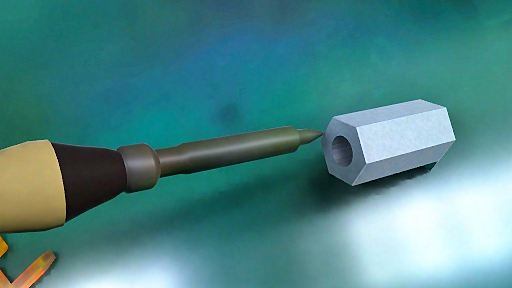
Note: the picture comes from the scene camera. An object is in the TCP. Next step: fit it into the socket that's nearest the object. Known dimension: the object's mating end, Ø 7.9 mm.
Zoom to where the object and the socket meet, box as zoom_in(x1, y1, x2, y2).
zoom_in(250, 80, 390, 220)
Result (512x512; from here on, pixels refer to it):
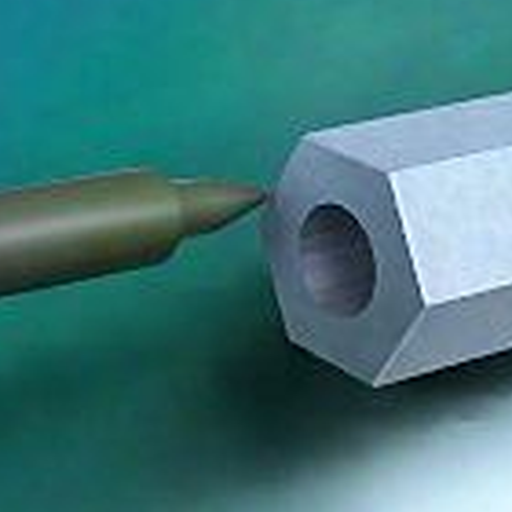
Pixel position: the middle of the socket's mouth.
(336,260)
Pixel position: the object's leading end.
(264,194)
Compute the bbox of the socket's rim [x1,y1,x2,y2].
[298, 203, 375, 318]
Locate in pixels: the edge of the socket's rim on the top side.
(322,203)
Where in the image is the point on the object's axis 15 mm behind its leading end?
(118,222)
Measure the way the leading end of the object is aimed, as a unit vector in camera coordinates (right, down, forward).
[0.83, -0.15, 0.53]
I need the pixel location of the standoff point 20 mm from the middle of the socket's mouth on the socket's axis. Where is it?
(131,311)
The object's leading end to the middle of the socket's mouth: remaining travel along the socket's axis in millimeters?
1.4 mm
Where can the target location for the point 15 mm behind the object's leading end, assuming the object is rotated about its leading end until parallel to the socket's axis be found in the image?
(113,227)
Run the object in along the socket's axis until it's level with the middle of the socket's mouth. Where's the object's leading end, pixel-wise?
(277,191)
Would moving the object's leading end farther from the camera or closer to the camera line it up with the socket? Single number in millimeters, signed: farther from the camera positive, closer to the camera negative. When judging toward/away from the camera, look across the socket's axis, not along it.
-5.5
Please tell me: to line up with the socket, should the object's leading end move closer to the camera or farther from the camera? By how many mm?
closer, 5.5 mm
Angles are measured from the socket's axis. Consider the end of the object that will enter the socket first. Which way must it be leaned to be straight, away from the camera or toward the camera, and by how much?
Toward the camera, 3°
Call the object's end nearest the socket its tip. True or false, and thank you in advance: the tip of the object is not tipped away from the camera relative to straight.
False
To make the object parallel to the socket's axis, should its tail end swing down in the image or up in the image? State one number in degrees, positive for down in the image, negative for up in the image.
1
